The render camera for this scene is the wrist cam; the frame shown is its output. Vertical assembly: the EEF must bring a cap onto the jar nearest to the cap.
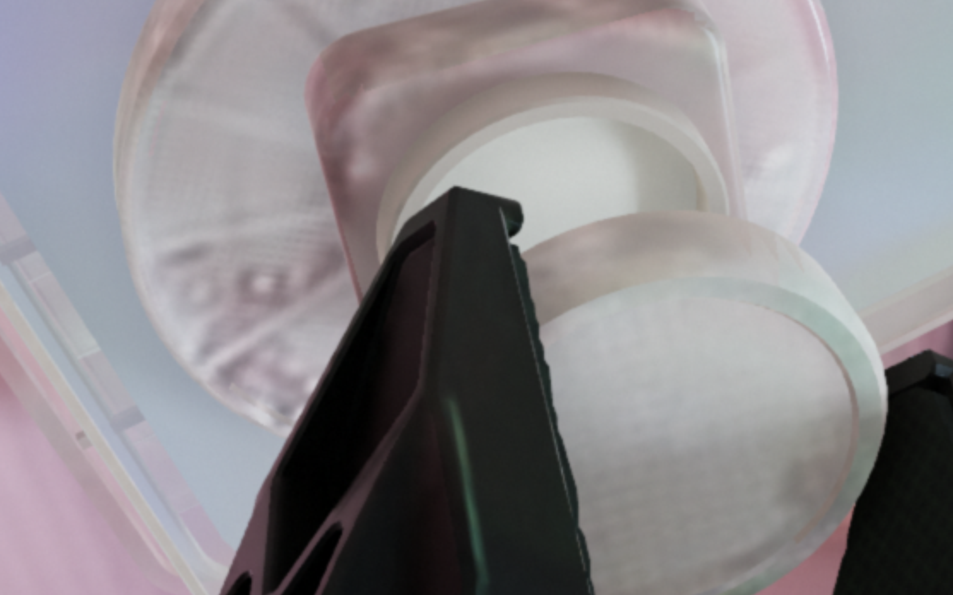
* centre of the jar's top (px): (563, 244)
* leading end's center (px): (632, 403)
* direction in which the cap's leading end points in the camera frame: [-0.28, -0.55, 0.79]
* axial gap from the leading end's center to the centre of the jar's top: 21.1 mm
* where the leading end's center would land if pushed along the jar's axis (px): (549, 226)
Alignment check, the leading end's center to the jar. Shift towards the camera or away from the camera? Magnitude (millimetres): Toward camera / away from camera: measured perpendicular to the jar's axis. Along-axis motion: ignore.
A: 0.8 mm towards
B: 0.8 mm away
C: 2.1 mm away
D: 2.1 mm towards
C
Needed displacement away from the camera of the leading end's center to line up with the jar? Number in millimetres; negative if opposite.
2.1
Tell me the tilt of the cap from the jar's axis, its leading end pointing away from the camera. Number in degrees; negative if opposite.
1
